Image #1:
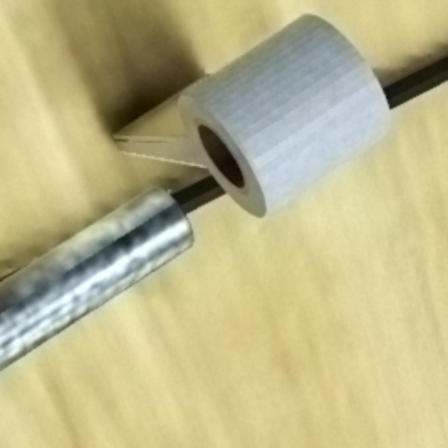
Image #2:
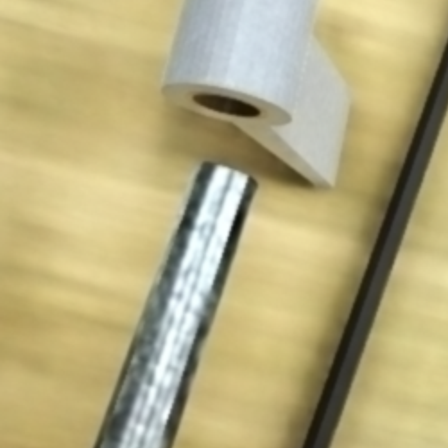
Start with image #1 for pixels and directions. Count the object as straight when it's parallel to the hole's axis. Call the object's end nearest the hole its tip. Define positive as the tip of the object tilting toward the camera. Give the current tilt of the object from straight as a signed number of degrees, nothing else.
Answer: -8
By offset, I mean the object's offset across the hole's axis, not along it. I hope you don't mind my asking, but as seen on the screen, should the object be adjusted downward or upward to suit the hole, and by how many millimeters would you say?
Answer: Upward, 3.3 mm
